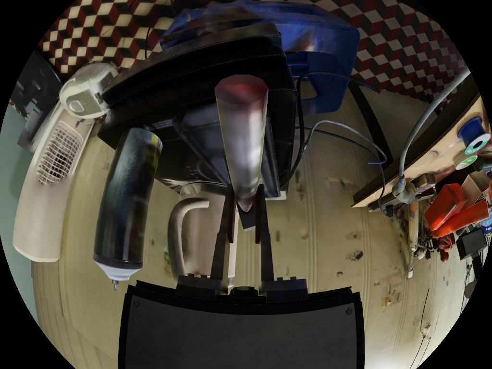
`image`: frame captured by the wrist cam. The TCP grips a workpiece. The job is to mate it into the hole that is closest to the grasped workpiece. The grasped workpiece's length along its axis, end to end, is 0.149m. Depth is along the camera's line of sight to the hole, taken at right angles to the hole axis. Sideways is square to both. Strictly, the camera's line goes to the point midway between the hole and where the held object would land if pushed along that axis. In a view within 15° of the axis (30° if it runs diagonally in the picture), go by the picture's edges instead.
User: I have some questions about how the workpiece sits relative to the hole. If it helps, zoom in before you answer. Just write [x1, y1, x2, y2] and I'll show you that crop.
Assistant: [190, 160, 290, 260]
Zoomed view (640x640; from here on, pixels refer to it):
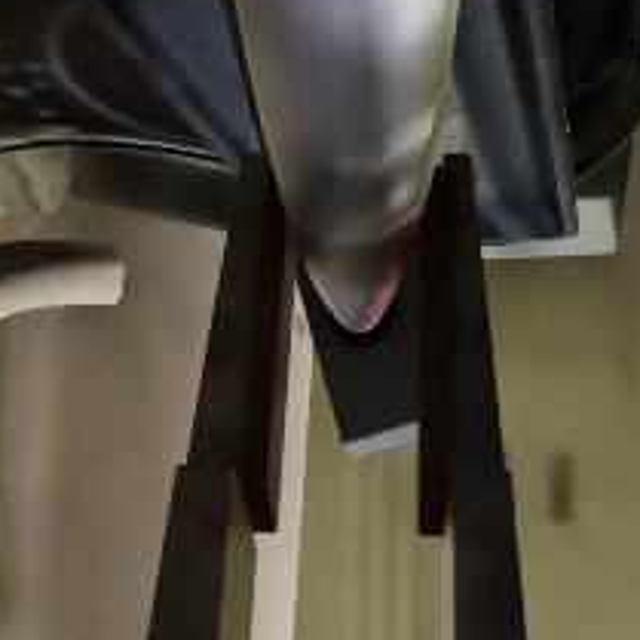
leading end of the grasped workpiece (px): (358, 309)
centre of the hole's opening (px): (361, 311)
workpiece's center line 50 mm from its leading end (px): (354, 207)
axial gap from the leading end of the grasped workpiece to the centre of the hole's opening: 0.30 cm
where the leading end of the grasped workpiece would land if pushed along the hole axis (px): (361, 313)
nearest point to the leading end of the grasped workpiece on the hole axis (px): (358, 306)

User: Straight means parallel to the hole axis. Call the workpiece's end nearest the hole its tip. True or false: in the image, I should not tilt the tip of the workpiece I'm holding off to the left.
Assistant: True

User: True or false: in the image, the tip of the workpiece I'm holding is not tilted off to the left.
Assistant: False
